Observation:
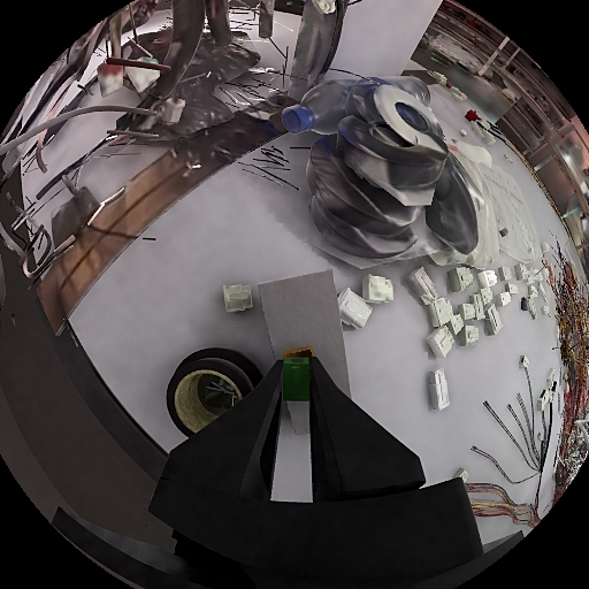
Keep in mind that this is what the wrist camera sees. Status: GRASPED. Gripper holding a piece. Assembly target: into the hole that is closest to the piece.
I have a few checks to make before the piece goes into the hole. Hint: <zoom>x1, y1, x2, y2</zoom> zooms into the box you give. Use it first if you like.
<zoom>230, 310, 350, 430</zoom>
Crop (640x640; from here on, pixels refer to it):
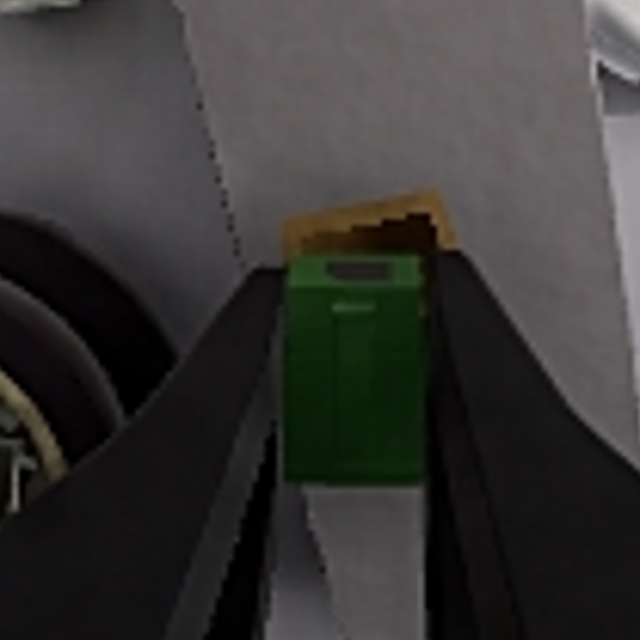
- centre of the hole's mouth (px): [384, 323]
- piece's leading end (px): [355, 347]
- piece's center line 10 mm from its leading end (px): [353, 398]
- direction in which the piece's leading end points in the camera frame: [0.03, -0.14, 0.99]
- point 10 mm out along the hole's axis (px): [391, 373]
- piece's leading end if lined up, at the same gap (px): [385, 328]
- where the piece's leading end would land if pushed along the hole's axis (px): [354, 342]
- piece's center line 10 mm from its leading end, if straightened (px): [359, 399]

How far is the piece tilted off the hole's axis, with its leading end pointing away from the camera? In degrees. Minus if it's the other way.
1.2

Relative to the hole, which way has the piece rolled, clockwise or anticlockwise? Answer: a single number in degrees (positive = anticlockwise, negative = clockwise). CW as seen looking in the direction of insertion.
-11.5

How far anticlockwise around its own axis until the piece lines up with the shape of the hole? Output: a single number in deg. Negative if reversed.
11.5

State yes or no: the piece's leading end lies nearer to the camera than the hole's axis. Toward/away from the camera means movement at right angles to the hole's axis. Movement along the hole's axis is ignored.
no

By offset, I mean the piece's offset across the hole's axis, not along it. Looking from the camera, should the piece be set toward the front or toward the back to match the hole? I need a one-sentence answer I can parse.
It should be set toward the front.

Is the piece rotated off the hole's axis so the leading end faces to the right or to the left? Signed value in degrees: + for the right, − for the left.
3.4
